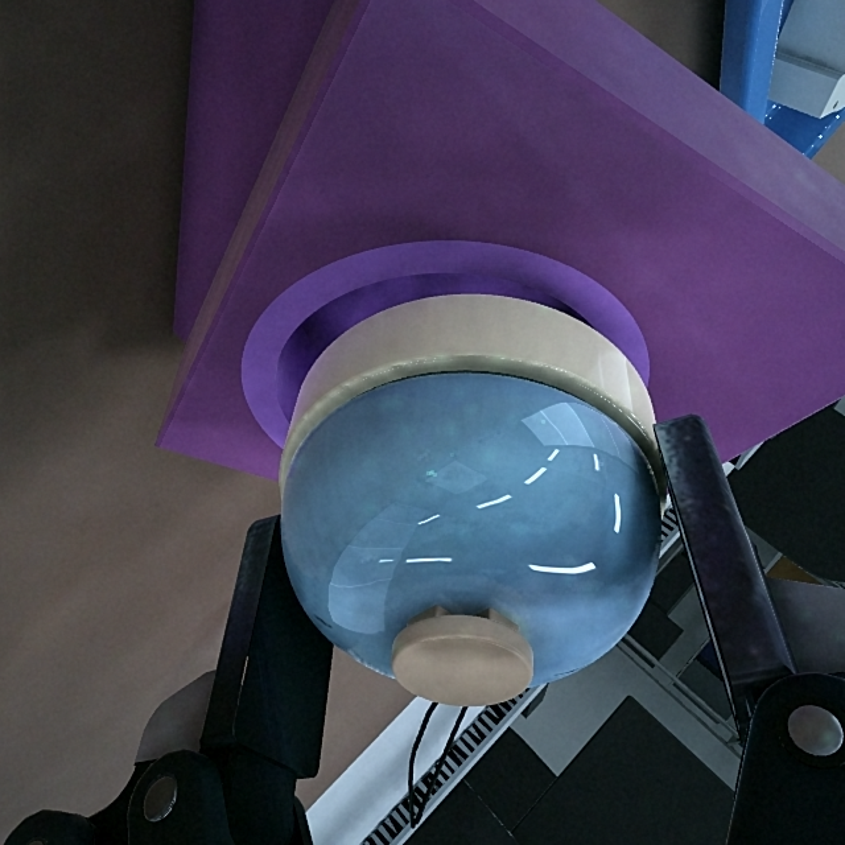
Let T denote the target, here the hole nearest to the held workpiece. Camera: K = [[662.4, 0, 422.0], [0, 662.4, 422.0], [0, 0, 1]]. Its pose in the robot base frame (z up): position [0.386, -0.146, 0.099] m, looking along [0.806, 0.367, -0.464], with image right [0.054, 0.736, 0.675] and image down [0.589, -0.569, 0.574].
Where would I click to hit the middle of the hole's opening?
[443, 401]
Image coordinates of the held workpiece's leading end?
[470, 448]
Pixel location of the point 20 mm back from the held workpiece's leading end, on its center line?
[466, 531]
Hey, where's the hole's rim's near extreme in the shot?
[437, 273]
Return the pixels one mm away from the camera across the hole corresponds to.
3.0
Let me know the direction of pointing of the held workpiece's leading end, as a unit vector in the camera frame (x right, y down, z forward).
[0.08, -0.66, 0.75]
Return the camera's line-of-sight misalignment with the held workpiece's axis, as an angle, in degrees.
43
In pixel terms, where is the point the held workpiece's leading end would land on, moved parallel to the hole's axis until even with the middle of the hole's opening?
[468, 391]
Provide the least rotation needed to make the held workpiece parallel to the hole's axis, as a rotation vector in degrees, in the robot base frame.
[-3, 9, 9]
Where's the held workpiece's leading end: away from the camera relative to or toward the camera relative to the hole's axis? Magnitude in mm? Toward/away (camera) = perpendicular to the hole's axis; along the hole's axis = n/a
2.9 mm toward
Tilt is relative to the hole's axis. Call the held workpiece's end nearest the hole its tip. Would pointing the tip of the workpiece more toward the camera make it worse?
No
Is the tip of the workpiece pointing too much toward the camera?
No
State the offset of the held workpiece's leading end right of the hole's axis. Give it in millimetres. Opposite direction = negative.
+5.1
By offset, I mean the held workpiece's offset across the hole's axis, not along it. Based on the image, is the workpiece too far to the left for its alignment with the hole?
No
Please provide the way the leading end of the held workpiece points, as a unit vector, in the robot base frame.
[0.22, 0.71, -0.67]
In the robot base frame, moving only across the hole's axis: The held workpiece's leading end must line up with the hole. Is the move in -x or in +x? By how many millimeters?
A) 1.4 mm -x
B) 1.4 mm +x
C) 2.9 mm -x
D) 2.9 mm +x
D
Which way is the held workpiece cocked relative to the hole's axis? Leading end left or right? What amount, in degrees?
3° right
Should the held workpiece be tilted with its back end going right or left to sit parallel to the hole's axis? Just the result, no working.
Right
